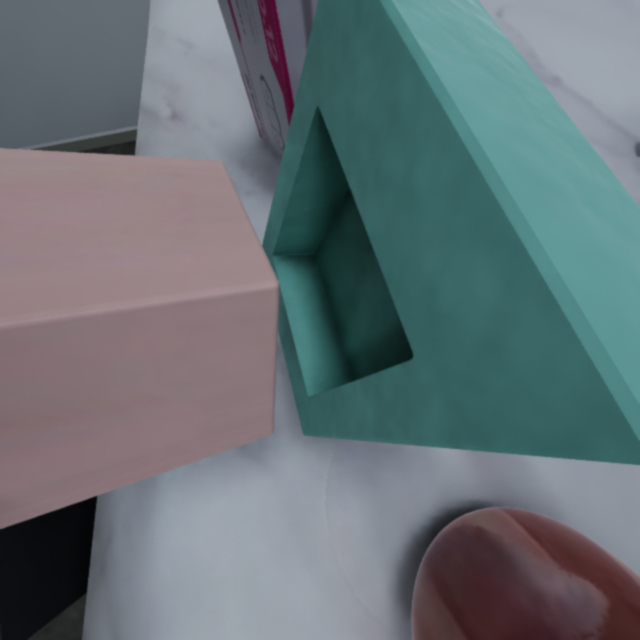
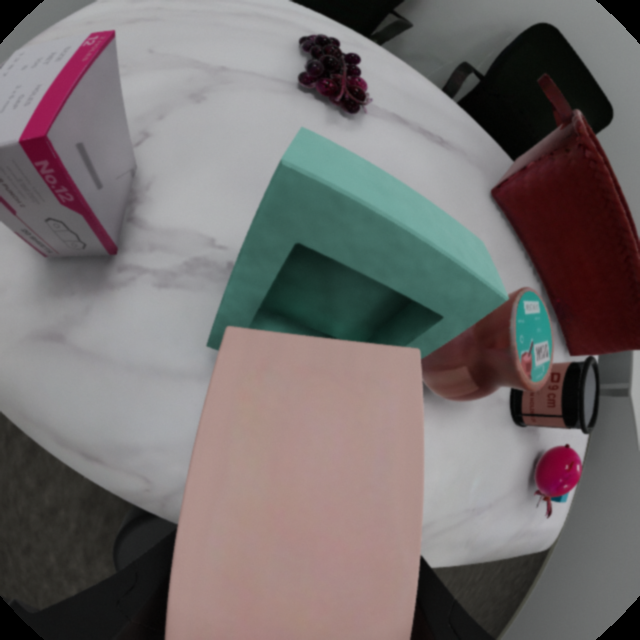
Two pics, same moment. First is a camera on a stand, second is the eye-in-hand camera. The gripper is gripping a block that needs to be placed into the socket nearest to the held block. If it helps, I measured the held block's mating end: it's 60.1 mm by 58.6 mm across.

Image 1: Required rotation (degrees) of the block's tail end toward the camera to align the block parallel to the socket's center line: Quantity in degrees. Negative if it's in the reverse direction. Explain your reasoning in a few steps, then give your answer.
If it were straight, the block would be seen about 81° from end-on
It's seen about 83° from end-on
Its tail end leans 83 - 81 = 2° away from the camera, so its leading end points toward the camera
Answer: 2
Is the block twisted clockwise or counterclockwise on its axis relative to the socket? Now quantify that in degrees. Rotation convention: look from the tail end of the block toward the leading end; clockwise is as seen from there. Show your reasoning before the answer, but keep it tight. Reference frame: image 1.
Across its leading end, its midline runs from (243, 201) to (252, 358)
Matched to the socket, that would run from (255, 238) to (246, 331)
So it's rolled about 24° counterclockwise
Answer: Counterclockwise, 24°
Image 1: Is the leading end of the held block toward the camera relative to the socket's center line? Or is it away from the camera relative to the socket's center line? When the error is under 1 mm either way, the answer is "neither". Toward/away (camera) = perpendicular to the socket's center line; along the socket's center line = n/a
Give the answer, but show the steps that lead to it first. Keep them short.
Image 1: leading end at (249, 300), socket at (311, 284)
Image 2: leading end at (319, 376), socket at (336, 329)
Let g be the gap along the axis, d the offset away from image 1's camera, and s the offset downward in image 1
s ≈ 3.1 mm
In image 1 it looks 19.2 mm out along the axis: 0.92 g + 0.4 d - 0.01 s = 19.2
In image 2 it looks -4.9 mm across the axis (right is positive): -0.8 d + 0.6 s = -4.9
Solving: g = 17.2 mm, d = 8.4 mm
Answer: Away
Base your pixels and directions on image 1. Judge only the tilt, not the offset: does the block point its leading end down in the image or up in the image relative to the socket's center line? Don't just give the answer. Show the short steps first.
Leading end at (249, 300)
50 mm back along its center line: (27, 333)
If it were straight, that would be at (19, 325)
The difference has a component of 9.1 px down in the image
At about 4.49 px/mm, that's 9.1 / 4.49 = 2.0 mm
Its tail end leans asin(2.0 / 50) = 2° that way, so its leading end points up in the image
Answer: Up
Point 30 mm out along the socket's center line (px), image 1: (201, 293)
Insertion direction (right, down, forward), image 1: [0.90, -0.14, 0.41]
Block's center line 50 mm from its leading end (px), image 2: (303, 511)
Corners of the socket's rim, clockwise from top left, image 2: (296, 242), (446, 317), (358, 378), (241, 338)
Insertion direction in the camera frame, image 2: [0.09, -0.78, 0.62]
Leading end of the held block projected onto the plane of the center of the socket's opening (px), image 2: (323, 339)
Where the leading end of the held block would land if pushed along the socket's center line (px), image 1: (302, 295)
